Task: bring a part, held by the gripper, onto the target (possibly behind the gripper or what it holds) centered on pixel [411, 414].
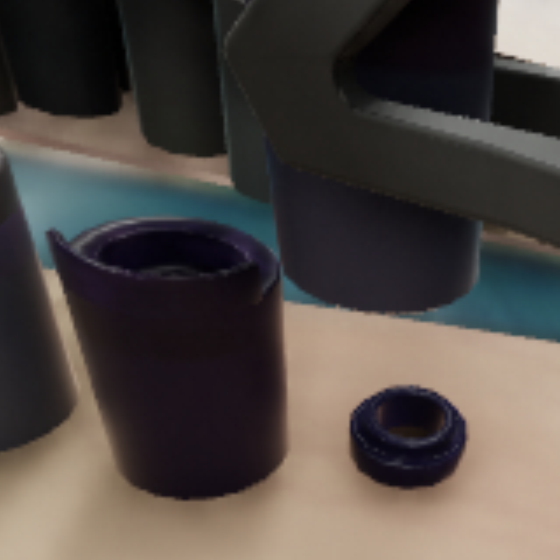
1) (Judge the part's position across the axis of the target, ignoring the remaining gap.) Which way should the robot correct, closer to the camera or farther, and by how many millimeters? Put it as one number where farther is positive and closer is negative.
+8.8 mm

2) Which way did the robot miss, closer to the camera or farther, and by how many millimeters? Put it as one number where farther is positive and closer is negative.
-8.8 mm

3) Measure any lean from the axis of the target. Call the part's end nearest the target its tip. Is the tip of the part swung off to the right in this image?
Yes.

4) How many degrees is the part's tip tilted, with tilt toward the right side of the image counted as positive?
4.3°

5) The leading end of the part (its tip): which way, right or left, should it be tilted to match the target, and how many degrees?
Left, 4.3°

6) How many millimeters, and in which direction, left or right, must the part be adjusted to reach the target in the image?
7.3 mm, right

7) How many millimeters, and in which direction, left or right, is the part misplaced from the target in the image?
7.3 mm, left
